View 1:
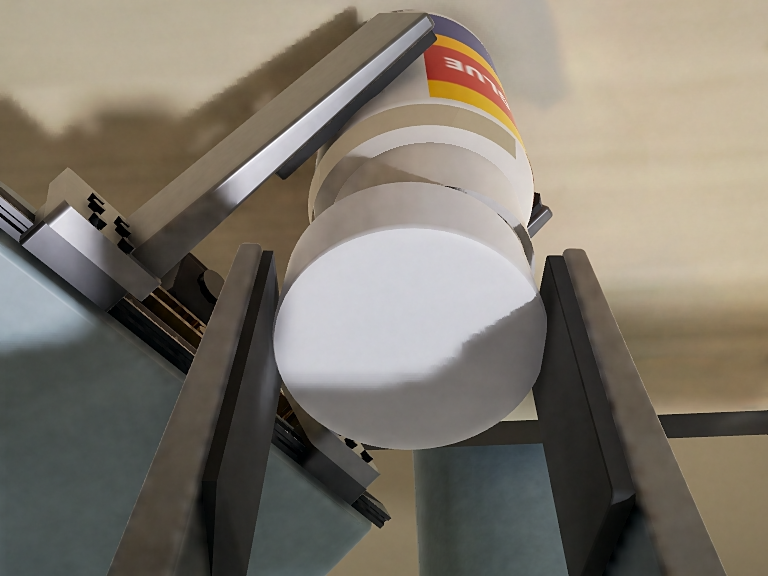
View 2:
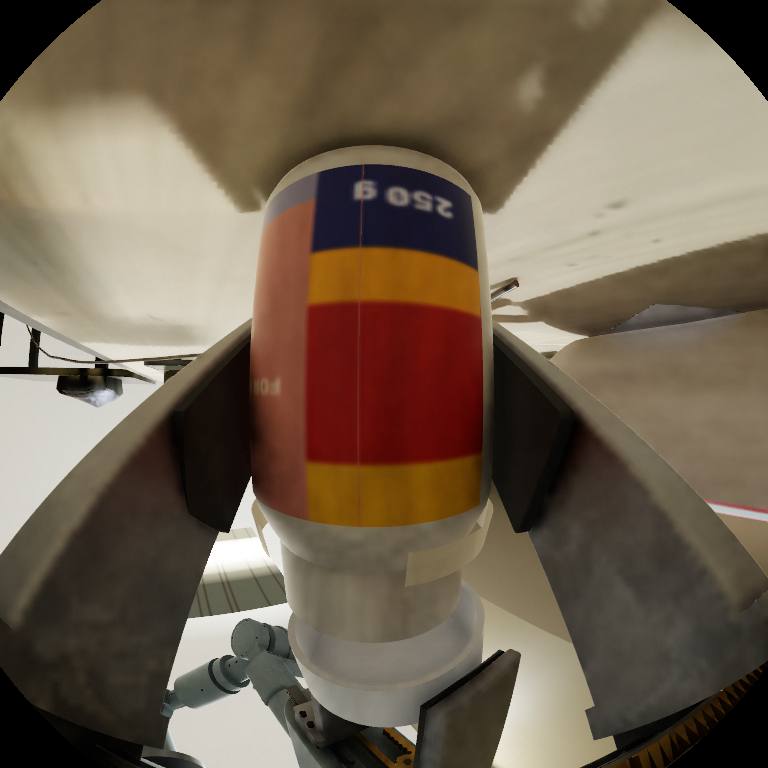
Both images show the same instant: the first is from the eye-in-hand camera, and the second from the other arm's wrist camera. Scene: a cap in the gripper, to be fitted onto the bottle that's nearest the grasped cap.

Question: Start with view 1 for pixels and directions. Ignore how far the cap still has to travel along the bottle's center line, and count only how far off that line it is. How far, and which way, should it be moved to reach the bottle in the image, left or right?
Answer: 5.1 mm right
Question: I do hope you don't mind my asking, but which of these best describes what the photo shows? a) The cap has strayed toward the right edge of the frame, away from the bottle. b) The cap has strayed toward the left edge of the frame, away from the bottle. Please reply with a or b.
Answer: b
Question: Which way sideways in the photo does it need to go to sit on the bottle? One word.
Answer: right
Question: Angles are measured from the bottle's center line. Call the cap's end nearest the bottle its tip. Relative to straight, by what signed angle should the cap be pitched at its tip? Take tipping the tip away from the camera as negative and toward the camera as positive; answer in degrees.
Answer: +8°
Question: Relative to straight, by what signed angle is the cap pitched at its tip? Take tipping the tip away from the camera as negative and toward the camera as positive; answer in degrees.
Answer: -8°
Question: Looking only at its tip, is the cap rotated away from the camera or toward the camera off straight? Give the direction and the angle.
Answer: Away from the camera, 8°
